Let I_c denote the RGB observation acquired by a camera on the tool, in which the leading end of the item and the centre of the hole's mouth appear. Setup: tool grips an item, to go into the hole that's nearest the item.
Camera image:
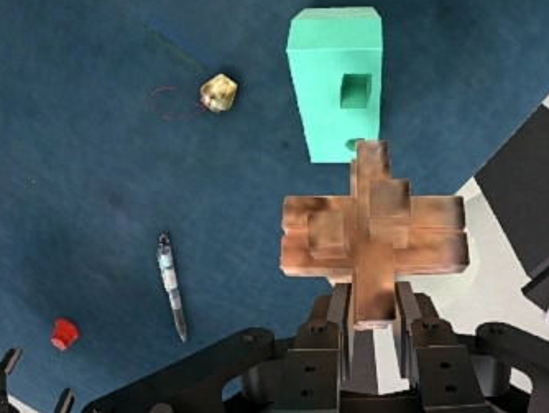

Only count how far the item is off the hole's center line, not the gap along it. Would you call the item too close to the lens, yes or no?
Yes
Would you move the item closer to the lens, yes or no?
No
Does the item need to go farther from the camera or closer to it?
Farther from the camera, by 10 mm.
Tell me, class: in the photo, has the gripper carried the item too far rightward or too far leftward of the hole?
It has carried it too far rightward.
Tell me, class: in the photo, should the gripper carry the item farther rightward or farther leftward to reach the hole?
It should carry it farther leftward.
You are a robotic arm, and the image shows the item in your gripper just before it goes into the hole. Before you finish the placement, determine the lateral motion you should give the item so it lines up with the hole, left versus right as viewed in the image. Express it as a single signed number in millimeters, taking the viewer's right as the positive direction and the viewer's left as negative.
-7 mm
